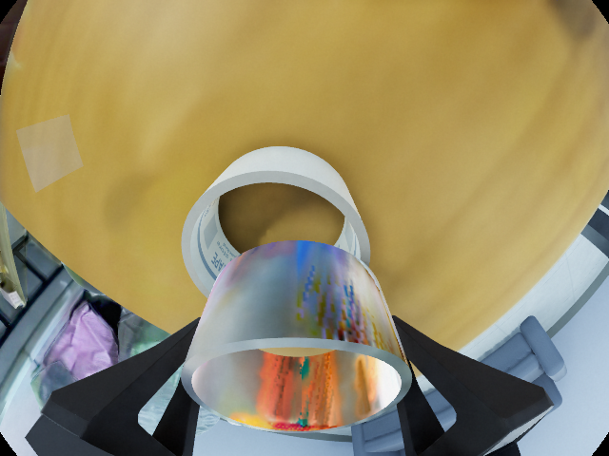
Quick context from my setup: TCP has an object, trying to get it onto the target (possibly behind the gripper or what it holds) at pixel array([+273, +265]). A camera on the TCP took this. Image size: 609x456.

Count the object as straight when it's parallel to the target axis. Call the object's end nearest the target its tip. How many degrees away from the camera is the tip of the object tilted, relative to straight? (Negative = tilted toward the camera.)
2°

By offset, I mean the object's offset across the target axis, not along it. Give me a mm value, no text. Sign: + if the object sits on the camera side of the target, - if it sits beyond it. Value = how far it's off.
-25.6

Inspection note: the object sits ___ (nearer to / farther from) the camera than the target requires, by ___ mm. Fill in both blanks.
Farther from, 25.6 mm

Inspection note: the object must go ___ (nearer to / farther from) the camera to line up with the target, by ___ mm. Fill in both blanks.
Nearer to, 25.6 mm

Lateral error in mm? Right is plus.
12.5 mm

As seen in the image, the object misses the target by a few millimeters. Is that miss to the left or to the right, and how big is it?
To the right, 12.5 mm
